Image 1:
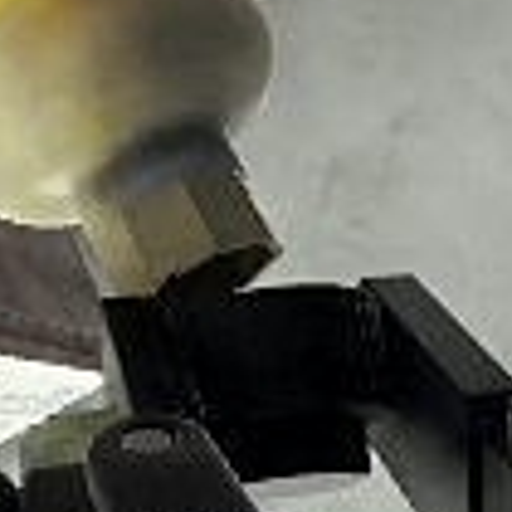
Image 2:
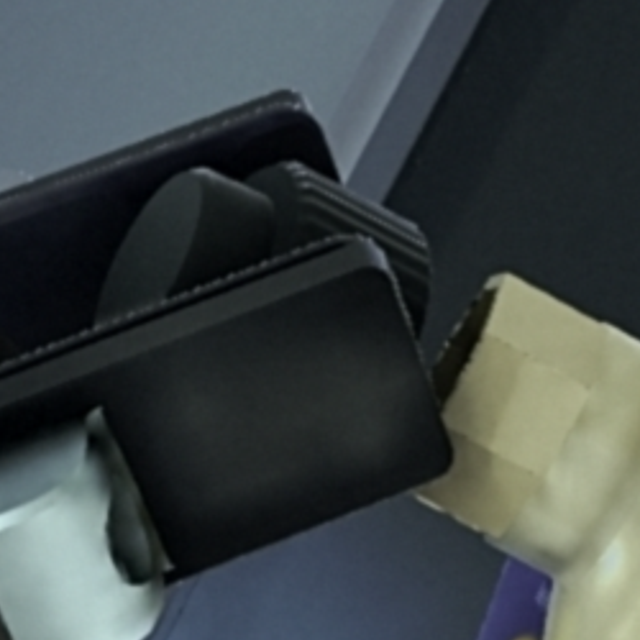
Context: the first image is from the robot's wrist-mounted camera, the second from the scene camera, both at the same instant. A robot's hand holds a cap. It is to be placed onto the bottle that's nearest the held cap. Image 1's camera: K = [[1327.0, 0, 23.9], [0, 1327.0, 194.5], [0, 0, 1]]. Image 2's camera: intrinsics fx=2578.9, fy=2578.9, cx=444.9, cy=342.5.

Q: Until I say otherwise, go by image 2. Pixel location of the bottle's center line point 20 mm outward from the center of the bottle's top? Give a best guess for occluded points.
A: [242, 269]
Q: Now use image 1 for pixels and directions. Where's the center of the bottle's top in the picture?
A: [206, 283]
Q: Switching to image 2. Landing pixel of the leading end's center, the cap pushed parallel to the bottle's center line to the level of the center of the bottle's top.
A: [423, 403]
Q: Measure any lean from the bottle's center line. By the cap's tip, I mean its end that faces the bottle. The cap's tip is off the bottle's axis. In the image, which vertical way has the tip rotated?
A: Up
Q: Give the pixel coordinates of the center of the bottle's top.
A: [443, 378]
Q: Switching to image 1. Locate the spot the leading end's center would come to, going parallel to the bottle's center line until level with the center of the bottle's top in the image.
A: [232, 262]
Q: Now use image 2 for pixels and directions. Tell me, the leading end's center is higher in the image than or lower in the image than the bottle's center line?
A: Lower
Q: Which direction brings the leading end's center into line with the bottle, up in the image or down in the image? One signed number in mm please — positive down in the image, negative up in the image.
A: -3
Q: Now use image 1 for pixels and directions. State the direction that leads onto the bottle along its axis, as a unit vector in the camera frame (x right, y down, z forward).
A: [-0.39, -0.83, 0.40]
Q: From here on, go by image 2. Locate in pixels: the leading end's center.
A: [344, 361]
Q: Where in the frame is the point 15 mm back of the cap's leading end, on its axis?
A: [201, 290]
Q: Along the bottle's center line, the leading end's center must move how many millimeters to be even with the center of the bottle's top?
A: 8 mm
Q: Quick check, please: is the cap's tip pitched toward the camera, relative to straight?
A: No
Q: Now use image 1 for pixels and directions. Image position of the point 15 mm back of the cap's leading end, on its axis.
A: [283, 440]
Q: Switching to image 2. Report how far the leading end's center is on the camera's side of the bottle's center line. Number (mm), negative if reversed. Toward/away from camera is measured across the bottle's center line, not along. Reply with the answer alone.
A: -4
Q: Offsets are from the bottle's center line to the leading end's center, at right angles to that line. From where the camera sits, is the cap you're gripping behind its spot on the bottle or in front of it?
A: Behind
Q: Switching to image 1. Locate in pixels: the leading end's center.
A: [262, 318]
